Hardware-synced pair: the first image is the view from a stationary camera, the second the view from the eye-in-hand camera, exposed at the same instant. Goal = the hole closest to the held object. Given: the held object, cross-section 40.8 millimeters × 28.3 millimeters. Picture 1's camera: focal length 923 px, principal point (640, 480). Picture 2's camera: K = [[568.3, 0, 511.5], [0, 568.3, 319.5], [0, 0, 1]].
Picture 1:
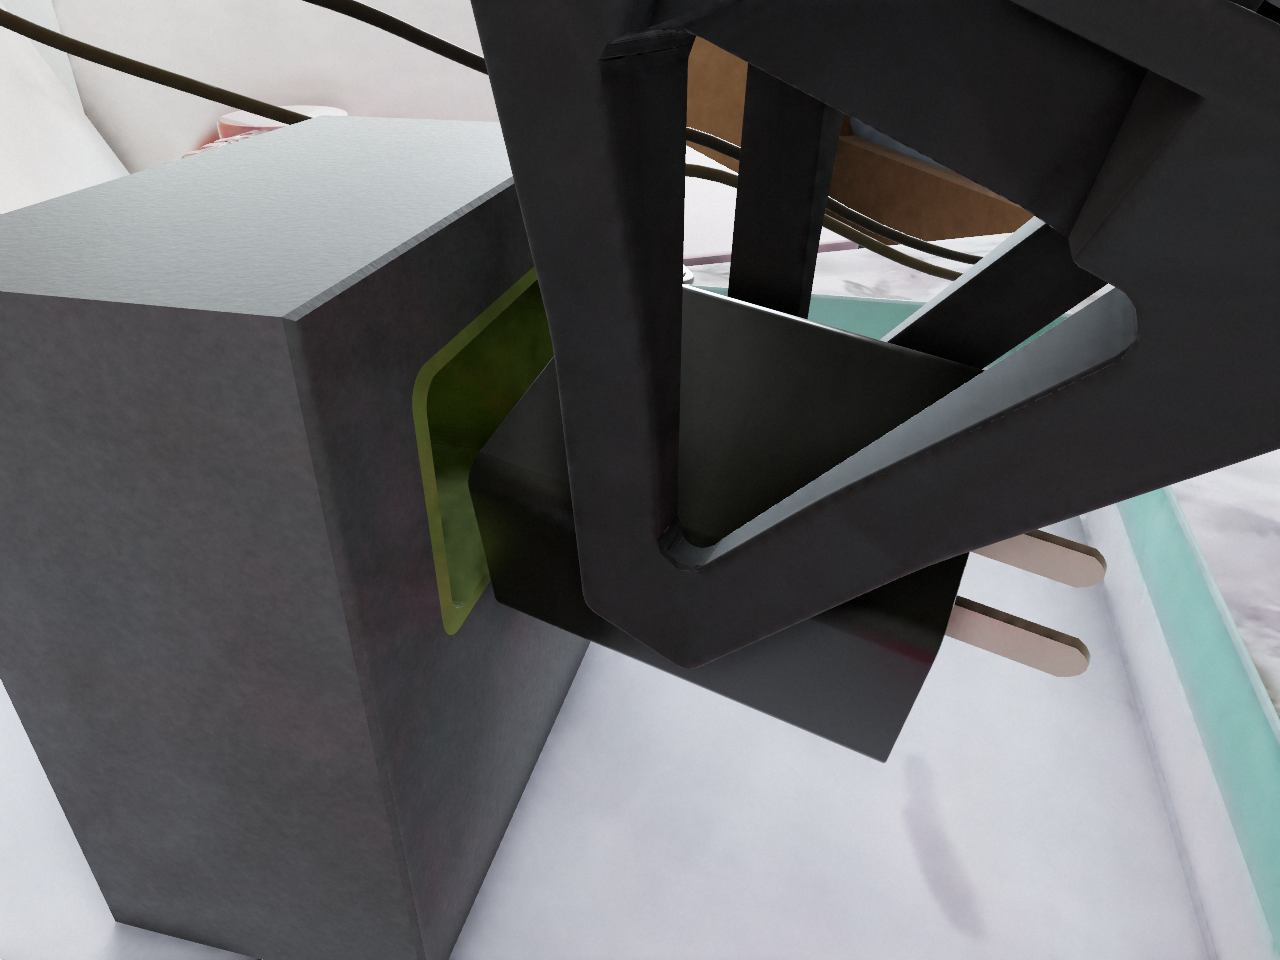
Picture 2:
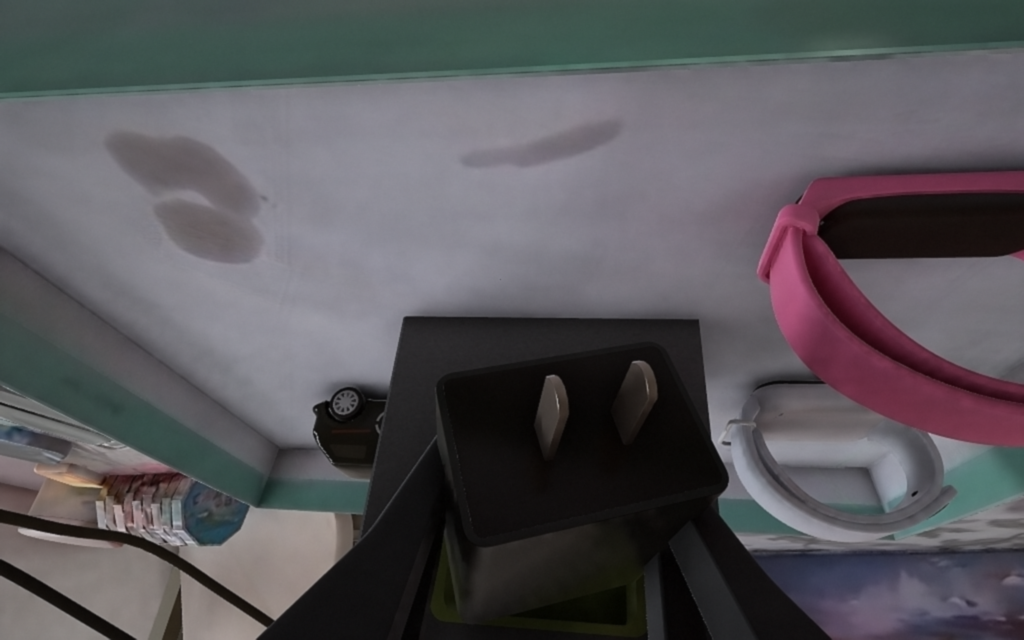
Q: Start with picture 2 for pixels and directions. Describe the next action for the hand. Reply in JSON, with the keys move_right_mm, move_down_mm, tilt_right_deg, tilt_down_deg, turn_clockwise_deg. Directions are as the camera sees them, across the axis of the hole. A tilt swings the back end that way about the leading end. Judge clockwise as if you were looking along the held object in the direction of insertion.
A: {"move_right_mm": 0.4, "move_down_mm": 0.4, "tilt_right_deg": -11, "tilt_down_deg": 7, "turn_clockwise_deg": 19}

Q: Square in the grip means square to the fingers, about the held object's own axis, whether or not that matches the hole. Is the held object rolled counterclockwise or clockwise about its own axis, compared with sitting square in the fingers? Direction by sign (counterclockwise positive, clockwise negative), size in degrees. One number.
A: 19

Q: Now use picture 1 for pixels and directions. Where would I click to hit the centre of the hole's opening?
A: (509, 425)

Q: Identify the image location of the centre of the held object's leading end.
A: (561, 432)

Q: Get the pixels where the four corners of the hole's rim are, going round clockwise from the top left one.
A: (423, 385), (555, 262), (565, 451), (454, 619)

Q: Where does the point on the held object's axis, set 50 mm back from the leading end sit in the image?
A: (939, 565)

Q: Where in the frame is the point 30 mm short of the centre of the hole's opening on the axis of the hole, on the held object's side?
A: (733, 451)

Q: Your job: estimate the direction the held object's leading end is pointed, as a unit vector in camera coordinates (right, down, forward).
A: [-0.90, -0.32, 0.28]

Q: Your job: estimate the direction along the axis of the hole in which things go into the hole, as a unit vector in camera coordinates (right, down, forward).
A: [-0.97, -0.12, 0.21]

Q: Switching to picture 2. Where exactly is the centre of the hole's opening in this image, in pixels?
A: (541, 544)

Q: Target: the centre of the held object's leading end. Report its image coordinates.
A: (537, 536)

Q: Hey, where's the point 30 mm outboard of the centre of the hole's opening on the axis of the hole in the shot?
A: (532, 515)

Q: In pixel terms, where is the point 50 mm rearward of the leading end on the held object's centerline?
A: (576, 434)

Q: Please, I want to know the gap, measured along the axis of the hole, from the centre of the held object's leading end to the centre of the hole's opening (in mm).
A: 7.1 mm

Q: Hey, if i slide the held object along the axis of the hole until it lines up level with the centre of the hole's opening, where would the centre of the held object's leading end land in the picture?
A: (539, 542)

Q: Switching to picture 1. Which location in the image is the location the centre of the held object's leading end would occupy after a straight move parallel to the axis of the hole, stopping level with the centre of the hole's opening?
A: (510, 426)
